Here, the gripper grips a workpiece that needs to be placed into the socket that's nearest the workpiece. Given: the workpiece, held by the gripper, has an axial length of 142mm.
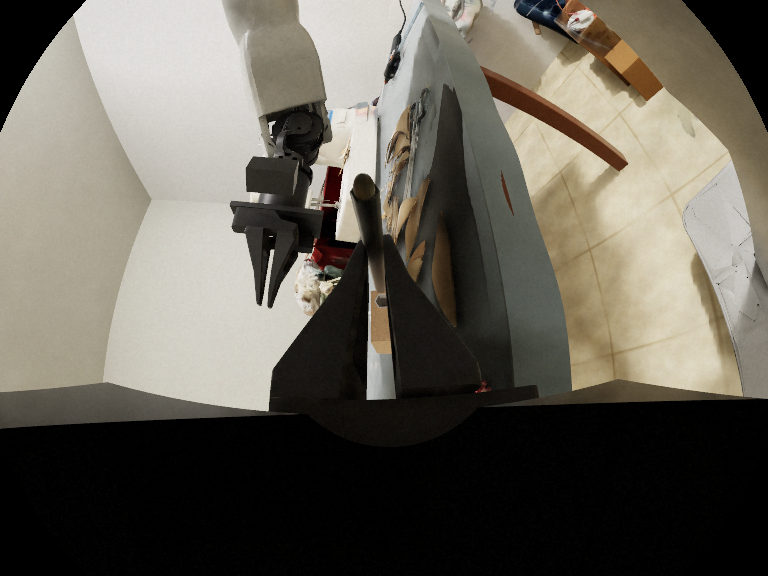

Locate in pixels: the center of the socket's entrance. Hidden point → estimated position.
(382, 300)

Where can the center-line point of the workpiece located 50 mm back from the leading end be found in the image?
(377, 269)

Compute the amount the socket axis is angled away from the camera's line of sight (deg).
27°

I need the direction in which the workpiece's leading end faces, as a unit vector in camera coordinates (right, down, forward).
[0.02, 0.21, 0.98]

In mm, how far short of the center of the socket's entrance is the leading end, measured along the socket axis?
28.8 mm

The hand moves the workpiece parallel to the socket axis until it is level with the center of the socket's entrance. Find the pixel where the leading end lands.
(385, 304)

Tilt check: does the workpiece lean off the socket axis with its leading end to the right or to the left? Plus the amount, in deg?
left, 1°

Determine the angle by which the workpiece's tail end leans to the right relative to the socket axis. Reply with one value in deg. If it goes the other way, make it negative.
1

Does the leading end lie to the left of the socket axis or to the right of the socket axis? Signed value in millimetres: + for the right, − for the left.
1.1

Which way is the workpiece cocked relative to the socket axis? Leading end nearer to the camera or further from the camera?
further

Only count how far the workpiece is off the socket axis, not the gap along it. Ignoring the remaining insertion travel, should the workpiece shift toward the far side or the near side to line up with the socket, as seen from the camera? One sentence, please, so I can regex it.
It should shift toward the far side.

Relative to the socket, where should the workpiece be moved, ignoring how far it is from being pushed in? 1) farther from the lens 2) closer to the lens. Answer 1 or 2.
1
